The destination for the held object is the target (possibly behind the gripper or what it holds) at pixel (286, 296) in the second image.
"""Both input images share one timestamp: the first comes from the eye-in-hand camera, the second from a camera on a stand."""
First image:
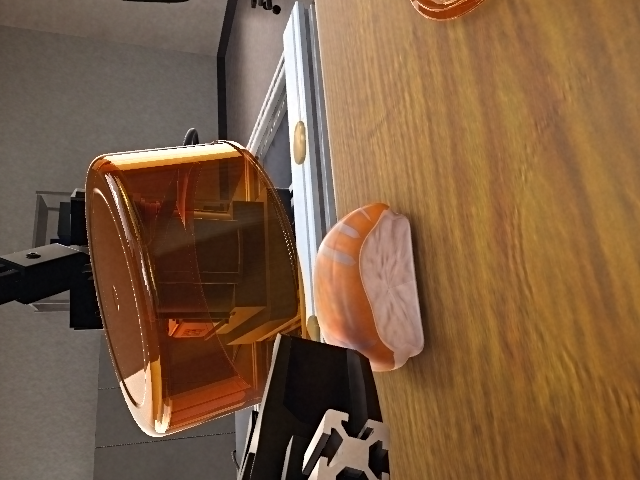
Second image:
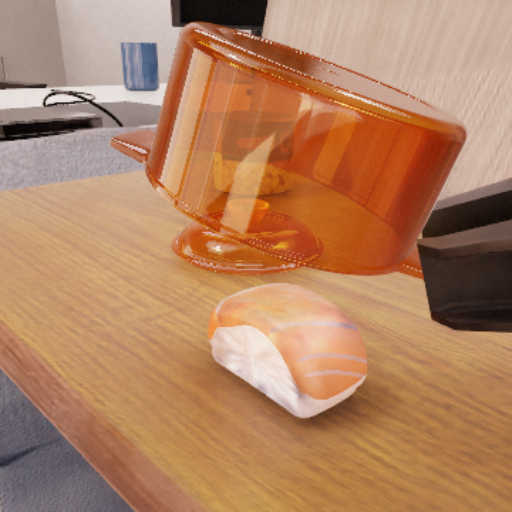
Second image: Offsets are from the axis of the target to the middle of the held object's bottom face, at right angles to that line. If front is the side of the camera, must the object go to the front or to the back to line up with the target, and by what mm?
To the front, 5.2 mm.

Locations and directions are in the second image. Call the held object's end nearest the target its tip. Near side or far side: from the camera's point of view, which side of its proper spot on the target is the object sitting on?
Far side

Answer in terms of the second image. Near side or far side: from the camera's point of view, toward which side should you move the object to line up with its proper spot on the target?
Near side

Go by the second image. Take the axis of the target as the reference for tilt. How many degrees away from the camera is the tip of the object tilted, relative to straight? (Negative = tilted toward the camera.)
3°

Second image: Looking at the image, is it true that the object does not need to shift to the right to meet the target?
No

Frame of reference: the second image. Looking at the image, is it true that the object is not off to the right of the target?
Yes

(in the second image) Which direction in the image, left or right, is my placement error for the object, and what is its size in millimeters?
Left, 3.3 mm

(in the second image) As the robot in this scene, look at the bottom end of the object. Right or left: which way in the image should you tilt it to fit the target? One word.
right

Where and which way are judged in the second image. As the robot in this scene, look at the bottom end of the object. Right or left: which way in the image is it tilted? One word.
left

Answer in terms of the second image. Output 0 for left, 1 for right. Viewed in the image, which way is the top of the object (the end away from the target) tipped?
1
